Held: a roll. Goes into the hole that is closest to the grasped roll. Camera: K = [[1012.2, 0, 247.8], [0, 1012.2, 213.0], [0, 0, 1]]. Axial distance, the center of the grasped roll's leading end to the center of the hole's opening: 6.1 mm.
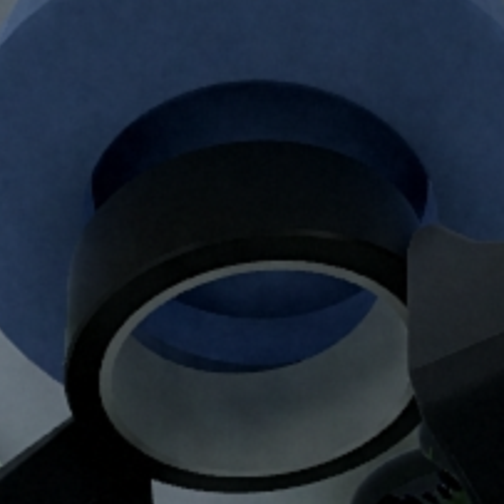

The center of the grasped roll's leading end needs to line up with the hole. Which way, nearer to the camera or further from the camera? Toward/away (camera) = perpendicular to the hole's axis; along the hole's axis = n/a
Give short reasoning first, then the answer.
Leading end at (249, 282), hole at (259, 237)
Gap along the axis ≈ 6.1 mm
Pushed straight in, it lands at (250, 255)
Its miss has a component of 18.9 px further from the camera
Scale that way ≈ 5.37 px/mm
Offset = 18.9 / 5.37 = 3.5 mm
Answer: Nearer

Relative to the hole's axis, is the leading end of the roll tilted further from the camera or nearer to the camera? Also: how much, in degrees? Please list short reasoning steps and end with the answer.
If it were straight, the roll would be seen about 40° from end-on
It's seen about 45° from end-on
Its rear end leans 45 - 40 = 5° further from the camera, so its leading end points nearer to the camera
Answer: 5° nearer
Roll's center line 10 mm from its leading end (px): (257, 334)
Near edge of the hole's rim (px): (262, 80)
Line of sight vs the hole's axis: 38°
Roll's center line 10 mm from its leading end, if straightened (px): (248, 330)
